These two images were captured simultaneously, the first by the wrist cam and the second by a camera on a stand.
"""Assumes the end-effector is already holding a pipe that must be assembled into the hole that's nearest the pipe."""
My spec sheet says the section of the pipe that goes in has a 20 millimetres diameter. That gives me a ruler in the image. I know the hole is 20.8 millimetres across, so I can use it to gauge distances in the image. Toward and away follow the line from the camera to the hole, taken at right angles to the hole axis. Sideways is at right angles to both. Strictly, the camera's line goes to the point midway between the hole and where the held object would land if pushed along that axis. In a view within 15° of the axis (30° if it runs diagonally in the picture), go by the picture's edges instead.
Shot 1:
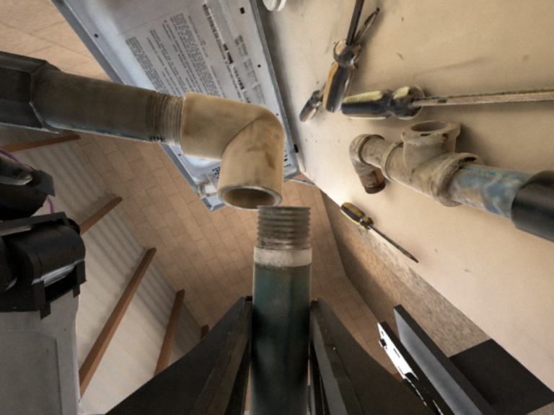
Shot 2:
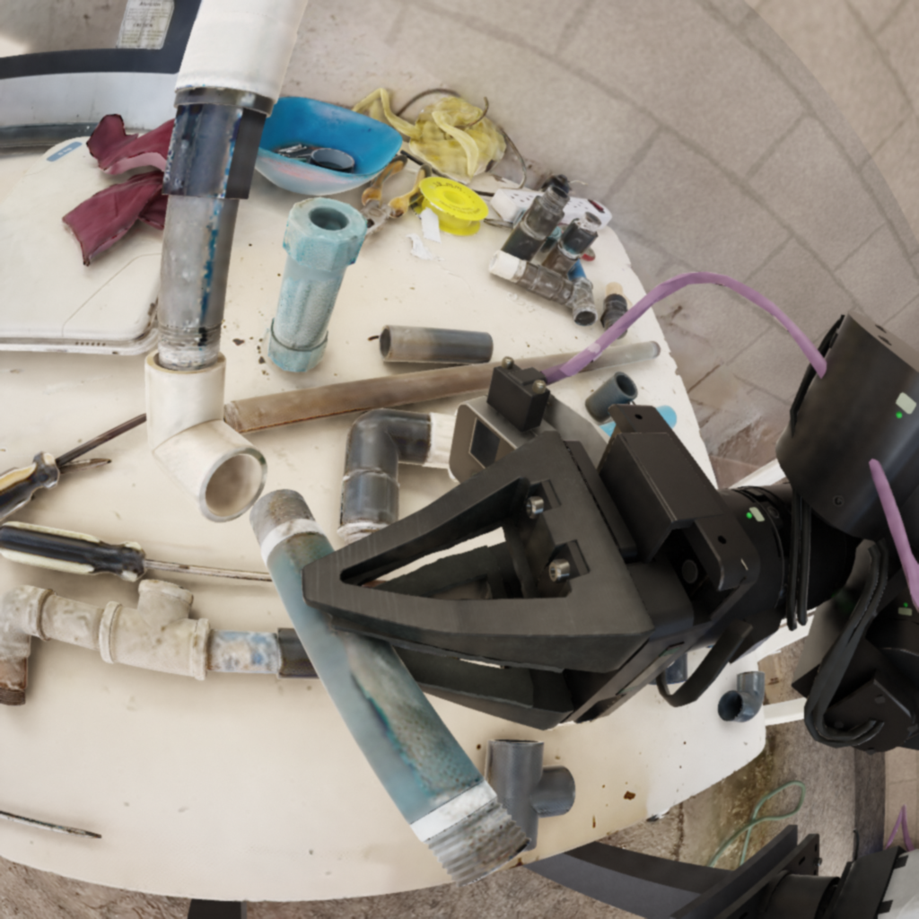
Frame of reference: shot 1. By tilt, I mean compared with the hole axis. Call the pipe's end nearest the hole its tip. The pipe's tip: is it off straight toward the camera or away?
Toward, by 21°.

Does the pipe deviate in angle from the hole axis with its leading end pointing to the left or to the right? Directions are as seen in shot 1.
Left

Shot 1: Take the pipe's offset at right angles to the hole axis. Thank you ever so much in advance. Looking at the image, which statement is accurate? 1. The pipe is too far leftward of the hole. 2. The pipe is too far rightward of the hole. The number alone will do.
2

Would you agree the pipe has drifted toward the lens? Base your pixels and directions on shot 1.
Yes
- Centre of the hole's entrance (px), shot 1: (249, 199)
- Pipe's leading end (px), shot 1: (284, 206)
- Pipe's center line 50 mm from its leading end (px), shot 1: (280, 342)
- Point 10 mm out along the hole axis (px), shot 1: (247, 222)
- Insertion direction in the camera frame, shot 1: [0.05, -0.93, 0.36]
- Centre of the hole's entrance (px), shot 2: (234, 486)
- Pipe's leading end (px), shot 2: (277, 511)
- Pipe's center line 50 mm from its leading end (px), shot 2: (340, 636)
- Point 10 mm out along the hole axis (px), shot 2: (253, 502)
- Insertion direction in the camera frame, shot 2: [-0.82, -0.46, 0.35]
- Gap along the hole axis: 6.4 mm
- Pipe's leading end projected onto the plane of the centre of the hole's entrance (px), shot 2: (265, 501)
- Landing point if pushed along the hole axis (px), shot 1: (284, 190)

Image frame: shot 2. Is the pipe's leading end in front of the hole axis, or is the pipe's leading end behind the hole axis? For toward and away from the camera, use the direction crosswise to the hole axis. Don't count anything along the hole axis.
Behind

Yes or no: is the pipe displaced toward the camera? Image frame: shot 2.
No

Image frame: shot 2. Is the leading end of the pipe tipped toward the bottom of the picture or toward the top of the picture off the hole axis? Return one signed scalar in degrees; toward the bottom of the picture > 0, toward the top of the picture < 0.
-19

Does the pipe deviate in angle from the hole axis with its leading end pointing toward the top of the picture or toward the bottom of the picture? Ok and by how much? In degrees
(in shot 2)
Up, 19 degrees
